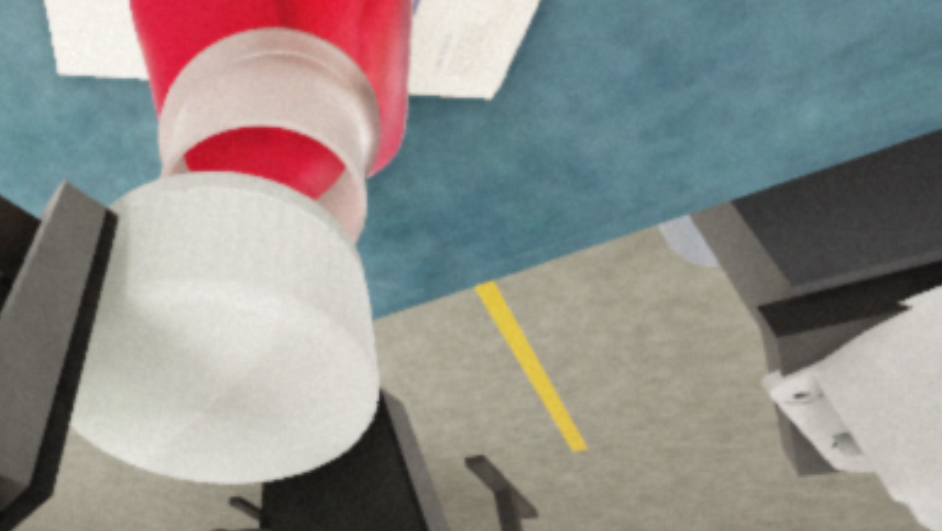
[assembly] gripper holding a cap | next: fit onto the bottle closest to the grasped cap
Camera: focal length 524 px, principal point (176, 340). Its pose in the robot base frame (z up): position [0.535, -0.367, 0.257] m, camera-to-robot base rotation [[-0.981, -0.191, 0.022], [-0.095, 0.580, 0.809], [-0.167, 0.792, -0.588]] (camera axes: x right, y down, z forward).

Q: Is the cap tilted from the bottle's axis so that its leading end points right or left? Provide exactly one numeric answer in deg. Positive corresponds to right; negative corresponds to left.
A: -2
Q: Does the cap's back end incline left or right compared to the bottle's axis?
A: Right
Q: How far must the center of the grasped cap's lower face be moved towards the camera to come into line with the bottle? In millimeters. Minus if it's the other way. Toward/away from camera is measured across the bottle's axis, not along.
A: -0.1
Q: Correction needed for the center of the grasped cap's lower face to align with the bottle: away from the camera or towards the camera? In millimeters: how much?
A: 0.1 mm away
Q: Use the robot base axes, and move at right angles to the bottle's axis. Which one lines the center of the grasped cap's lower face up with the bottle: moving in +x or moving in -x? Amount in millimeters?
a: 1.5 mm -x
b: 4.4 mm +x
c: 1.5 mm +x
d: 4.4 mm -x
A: d
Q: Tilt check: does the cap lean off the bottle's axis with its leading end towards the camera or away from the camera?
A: Away
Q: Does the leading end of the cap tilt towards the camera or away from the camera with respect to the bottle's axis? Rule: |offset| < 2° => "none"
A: Away
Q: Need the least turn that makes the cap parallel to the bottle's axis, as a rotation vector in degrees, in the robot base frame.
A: [-4, 2, 0]
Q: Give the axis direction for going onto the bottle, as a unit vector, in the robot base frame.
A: [0.00, 0.00, -1.00]
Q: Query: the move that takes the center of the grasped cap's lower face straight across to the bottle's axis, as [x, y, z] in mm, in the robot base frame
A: [-4.4, -0.3, 0.0]
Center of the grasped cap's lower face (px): (215, 298)
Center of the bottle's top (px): (256, 218)
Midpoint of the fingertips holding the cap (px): (205, 369)
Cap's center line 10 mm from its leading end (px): (209, 351)
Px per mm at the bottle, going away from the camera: 4.8
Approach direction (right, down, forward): [0.17, -0.79, 0.59]
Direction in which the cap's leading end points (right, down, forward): [0.13, -0.75, 0.64]
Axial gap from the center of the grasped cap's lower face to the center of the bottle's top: 18.6 mm
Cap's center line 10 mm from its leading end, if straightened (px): (206, 354)
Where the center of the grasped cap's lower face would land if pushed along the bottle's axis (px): (229, 214)
